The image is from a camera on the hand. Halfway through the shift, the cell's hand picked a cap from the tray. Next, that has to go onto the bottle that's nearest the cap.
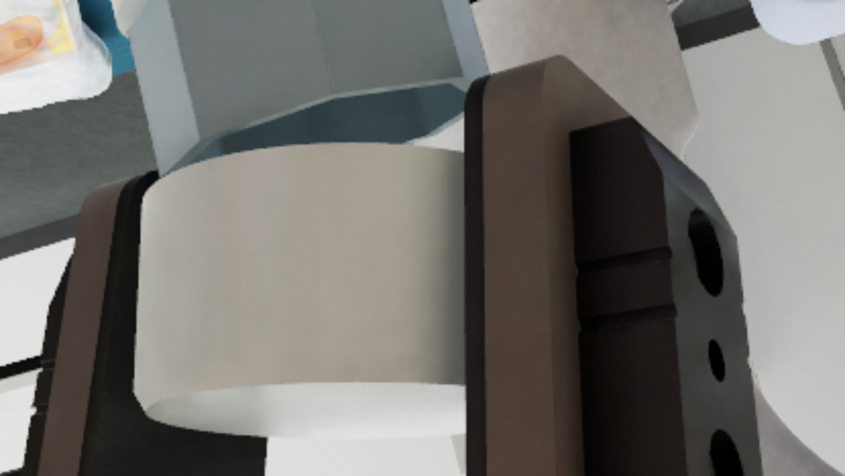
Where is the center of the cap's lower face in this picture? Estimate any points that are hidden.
[349, 211]
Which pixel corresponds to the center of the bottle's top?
[330, 137]
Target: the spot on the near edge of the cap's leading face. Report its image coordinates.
[340, 142]
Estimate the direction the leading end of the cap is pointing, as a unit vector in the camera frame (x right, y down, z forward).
[-0.01, -0.93, 0.36]
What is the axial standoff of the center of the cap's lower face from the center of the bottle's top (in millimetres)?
6.7 mm
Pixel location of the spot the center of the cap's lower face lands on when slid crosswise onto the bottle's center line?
[349, 210]
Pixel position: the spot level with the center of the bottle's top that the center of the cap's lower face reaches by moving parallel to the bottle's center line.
[331, 139]
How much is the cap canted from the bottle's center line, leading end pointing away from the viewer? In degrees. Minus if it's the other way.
9
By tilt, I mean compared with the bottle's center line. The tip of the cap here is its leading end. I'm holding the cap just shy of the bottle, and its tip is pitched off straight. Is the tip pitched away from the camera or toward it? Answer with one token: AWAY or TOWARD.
AWAY
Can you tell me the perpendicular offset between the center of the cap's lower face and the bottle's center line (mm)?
0.8 mm
